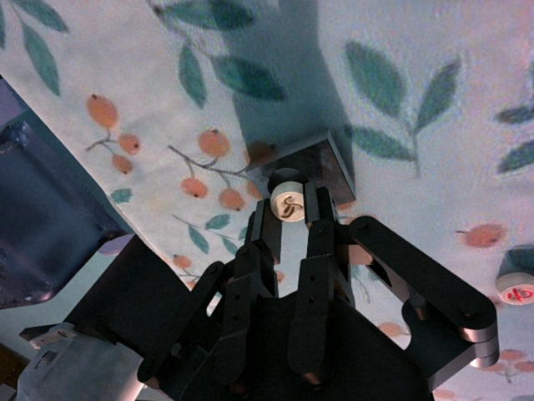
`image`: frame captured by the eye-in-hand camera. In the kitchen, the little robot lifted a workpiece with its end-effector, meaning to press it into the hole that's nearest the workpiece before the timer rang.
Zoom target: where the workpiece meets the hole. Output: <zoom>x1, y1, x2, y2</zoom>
<zoom>240, 140, 340, 240</zoom>
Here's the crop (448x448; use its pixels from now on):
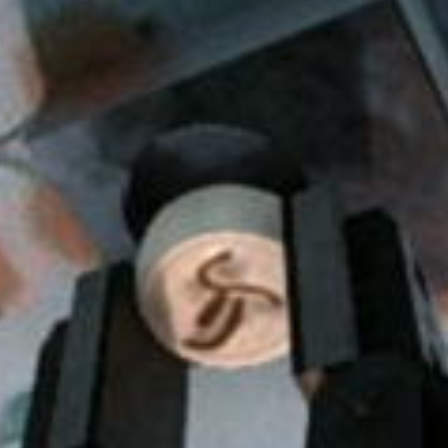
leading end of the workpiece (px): (228, 255)
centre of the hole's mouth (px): (217, 210)
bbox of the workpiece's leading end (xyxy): [141, 182, 316, 322]
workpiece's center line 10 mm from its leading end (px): (228, 300)
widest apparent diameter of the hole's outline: 197 px
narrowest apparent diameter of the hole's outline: 161 px
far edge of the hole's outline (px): (199, 285)
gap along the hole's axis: 4 mm
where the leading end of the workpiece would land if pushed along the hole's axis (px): (232, 238)
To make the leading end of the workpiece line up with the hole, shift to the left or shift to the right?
left
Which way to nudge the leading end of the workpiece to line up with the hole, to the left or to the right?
left
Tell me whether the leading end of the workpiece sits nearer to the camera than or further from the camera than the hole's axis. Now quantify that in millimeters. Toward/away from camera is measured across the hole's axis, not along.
4 mm further
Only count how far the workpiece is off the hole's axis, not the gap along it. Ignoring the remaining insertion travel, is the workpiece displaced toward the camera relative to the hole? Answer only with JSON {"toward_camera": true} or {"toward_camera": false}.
{"toward_camera": false}
